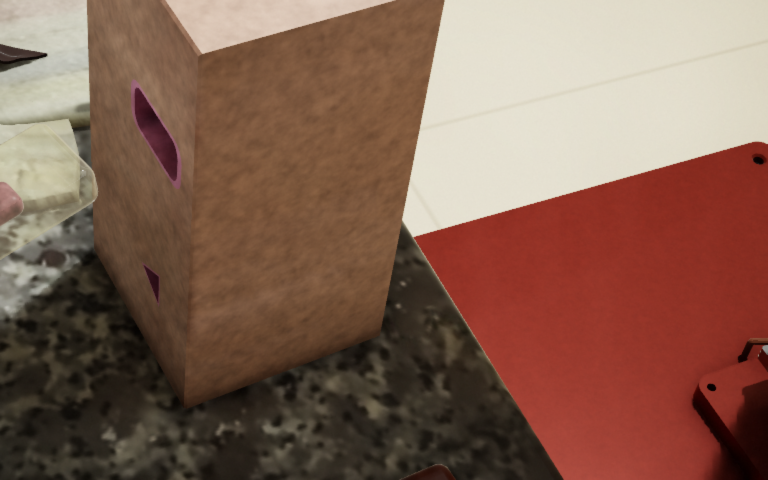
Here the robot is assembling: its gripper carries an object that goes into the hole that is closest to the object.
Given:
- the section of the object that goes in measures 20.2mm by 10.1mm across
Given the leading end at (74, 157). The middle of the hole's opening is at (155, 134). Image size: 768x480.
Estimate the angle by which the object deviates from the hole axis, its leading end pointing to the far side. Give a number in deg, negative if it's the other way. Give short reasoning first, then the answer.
Leading end at (74, 157)
10 mm back along its center line: (32, 182)
If it were straight, that would be at (27, 171)
The difference has a component of 0.3 px to the near side
At about 1.1 px/mm, that's 0.3 / 1.1 = 0.3 mm
Its back end leans asin(0.3 / 10) = 2° that way, so its leading end points to the far side
So: 2
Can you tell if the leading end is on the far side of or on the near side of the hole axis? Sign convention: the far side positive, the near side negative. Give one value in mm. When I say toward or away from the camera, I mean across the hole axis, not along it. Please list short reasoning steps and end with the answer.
Leading end at (74, 157), hole at (155, 134)
Gap along the axis ≈ 18.6 mm
Pushed straight in, it lands at (158, 131)
Its miss has a component of 3.8 px to the near side
Scale that way ≈ 1.43 px/mm
Offset = 3.8 / 1.43 = 2.7 mm
So: -2.7
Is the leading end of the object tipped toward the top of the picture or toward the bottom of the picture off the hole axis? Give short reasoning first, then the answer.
Leading end at (74, 157)
10 mm back along its center line: (32, 182)
If it were straight, that would be at (27, 171)
The difference has a component of 12.2 px toward the bottom of the picture
At about 5.03 px/mm, that's 12.2 / 5.03 = 2.4 mm
Its back end leans asin(2.4 / 10) = 14° that way, so its leading end points toward the top of the picture
So: Up
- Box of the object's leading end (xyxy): [46, 119, 102, 194]
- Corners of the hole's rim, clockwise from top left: (134, 80), (177, 148), (176, 187), (134, 120)
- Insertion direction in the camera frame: [0.86, -0.30, 0.41]
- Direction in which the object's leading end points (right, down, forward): [0.76, -0.52, 0.39]
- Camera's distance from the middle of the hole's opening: 32.7 cm
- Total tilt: 14°
